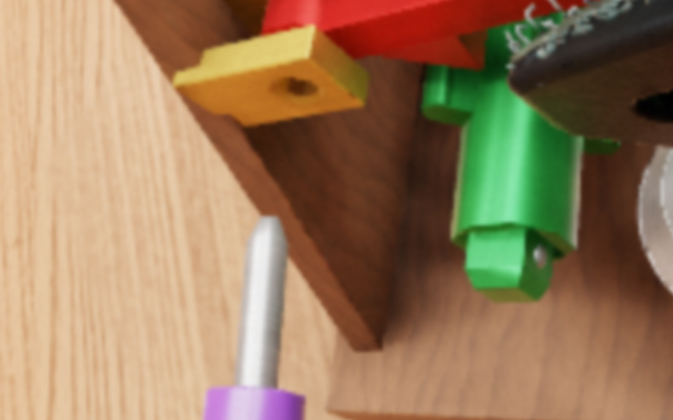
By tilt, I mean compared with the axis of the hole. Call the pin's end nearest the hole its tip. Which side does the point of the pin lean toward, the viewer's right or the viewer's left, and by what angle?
The viewer's left, 6°
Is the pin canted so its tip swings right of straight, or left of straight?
Left
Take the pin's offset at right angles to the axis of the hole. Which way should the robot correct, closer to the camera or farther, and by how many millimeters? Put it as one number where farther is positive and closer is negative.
+5.7 mm
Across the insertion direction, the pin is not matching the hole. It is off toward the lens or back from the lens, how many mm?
Toward the lens, 5.7 mm.
